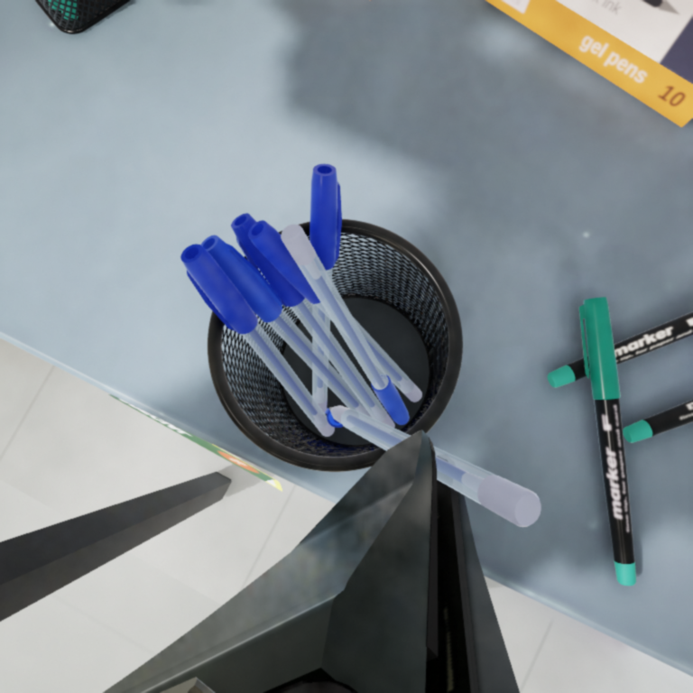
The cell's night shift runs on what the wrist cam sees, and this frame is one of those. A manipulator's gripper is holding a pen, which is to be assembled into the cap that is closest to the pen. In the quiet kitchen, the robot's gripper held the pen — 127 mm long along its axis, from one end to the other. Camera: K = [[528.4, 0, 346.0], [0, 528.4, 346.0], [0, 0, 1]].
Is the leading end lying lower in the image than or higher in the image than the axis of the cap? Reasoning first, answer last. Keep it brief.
Leading end at (329, 408), cap at (337, 416)
Gap along the axis ≈ 14.1 mm
Pushed straight in, it lands at (331, 409)
Its miss has a component of 7.8 px toward the top of the picture
Scale that way ≈ 2.24 px/mm
Offset = 7.8 / 2.24 = 3.5 mm
Answer: Higher
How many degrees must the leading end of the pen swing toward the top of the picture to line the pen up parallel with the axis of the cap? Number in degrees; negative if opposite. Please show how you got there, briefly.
Leading end at (329, 408)
50 mm back along its center line: (376, 432)
If it were straight, that would be at (322, 403)
The difference has a component of 28.4 px toward the bottom of the picture
At about 3.02 px/mm, that's 28.4 / 3.02 = 9.4 mm
Its rear end leans asin(9.4 / 50) = 11° that way, so its leading end points toward the top of the picture
Answer: -11
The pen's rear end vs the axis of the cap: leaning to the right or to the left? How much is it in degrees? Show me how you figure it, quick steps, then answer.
Leading end at (329, 408)
50 mm back along its center line: (376, 432)
If it were straight, that would be at (322, 403)
The difference has a component of 53.0 px to the right
At about 3.0 px/mm, that's 53.0 / 3.0 = 17.7 mm
Its rear end leans asin(17.7 / 50) = 21° that way, so its leading end points to the left
Answer: Right, 21°
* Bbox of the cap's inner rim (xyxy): [328, 408, 345, 425]
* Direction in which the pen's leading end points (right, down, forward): [-0.34, -0.05, 0.94]
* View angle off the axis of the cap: 2°
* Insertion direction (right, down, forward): [0.01, 0.15, 0.99]
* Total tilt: 24°
